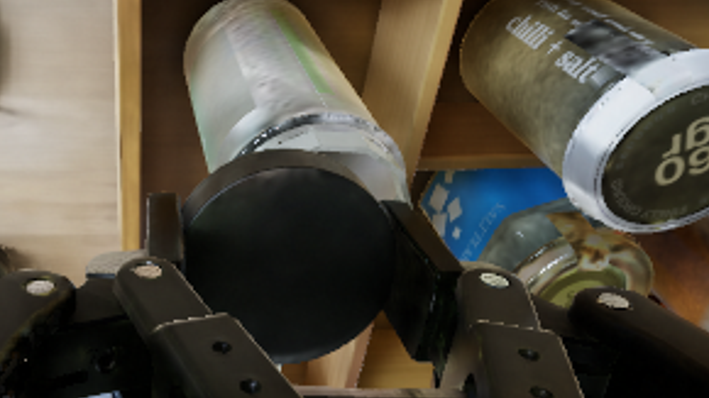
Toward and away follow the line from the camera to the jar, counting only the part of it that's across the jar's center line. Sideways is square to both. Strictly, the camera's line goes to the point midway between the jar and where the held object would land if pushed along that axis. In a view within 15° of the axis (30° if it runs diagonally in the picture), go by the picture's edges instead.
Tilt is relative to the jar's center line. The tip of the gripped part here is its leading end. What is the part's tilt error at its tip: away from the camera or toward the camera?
The tip is off by 12° away from the camera.

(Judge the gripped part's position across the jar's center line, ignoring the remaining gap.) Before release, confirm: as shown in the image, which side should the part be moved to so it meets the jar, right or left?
Right

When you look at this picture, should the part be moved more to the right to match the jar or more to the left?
right

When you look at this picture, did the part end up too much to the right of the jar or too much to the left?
left
